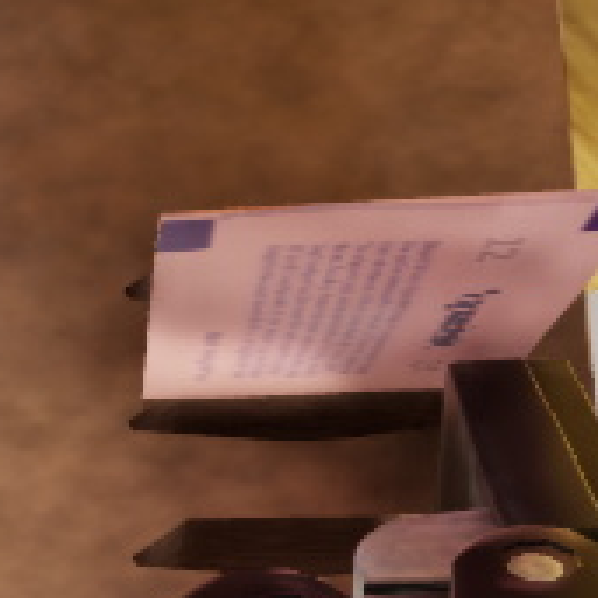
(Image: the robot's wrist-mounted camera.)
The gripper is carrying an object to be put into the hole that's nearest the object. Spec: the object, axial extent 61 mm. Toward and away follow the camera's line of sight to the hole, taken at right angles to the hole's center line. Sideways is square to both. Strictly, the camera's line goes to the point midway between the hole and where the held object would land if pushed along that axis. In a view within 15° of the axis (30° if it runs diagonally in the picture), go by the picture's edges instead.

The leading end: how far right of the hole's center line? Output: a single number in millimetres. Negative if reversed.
-0.4
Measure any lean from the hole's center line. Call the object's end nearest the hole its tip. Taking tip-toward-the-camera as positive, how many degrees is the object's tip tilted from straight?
-5 degrees
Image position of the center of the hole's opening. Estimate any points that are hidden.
(317, 411)
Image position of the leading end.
(322, 392)
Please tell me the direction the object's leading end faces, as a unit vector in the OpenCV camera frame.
[0.00, 0.13, 0.99]
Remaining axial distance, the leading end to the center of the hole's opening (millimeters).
7.1 mm
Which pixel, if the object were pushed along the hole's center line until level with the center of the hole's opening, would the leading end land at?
(313, 411)
